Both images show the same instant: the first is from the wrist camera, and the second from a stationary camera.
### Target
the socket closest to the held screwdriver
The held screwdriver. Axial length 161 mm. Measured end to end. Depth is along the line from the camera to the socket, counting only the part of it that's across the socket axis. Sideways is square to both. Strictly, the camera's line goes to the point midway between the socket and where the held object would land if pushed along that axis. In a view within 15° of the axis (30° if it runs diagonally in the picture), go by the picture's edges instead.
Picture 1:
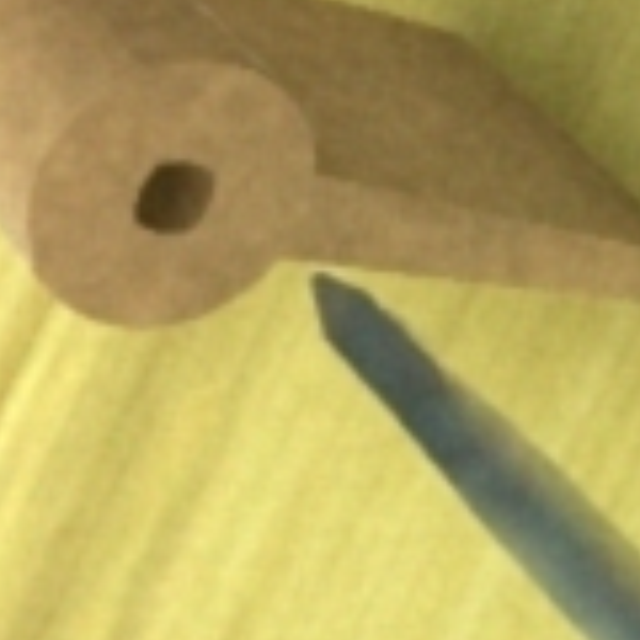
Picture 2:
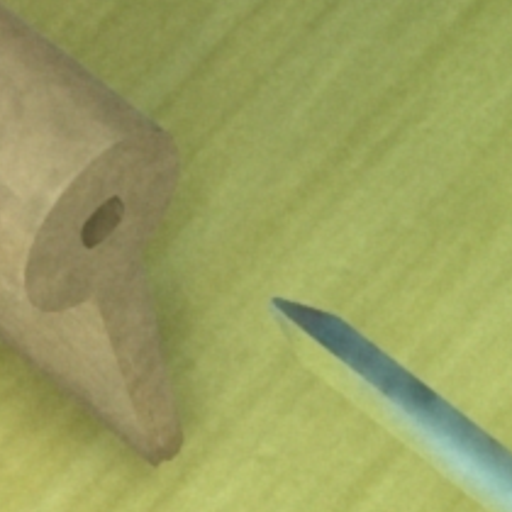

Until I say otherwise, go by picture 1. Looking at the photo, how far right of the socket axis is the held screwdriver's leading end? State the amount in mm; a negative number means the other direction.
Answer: 3.6

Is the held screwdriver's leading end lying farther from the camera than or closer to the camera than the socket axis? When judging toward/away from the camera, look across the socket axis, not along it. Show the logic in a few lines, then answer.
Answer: Picture 1: leading end at [319, 279], socket at [175, 198]
Picture 2: leading end at [272, 302], socket at [102, 222]
Let g be the gap along the axis, d the offset away from picture 1's camera, and s the offset to the right in picture 1
s ≈ 3.6 mm
In picture 1 it looks 9.8 mm out along the axis: 0.62 g + 0.79 d - 0.01 s = 9.8
In picture 2 it looks 17.4 mm out along the axis: 0.89 g + 0.29 d + 0.35 s = 17.4
Solving: g = 18.9 mm, d = -2.4 mm
Answer: closer

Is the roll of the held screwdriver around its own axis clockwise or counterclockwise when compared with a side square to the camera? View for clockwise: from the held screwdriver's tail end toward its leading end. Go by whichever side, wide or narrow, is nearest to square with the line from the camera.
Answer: counterclockwise
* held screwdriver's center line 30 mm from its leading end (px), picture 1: [552, 531]
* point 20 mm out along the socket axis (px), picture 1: [303, 344]
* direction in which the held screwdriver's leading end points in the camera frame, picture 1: [-0.59, -0.51, 0.63]
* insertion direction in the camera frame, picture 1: [-0.58, -0.51, 0.63]
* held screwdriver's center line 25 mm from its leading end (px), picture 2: [463, 452]
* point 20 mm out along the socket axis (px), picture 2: [249, 339]
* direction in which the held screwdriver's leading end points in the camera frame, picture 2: [-0.71, -0.56, 0.42]
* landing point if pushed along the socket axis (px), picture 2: [133, 192]
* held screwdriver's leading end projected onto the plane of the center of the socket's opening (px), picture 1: [197, 143]
